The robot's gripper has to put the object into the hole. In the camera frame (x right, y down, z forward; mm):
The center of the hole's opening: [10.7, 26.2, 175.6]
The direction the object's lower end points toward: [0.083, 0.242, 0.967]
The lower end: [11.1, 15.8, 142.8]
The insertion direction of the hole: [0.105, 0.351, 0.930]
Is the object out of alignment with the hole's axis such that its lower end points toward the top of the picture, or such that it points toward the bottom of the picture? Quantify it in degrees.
7 degrees up
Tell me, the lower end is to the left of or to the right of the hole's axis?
right
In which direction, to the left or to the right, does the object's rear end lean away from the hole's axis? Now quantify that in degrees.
1 degree right
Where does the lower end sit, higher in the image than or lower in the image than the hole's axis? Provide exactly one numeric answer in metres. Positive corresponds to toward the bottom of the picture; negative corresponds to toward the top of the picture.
0.0018
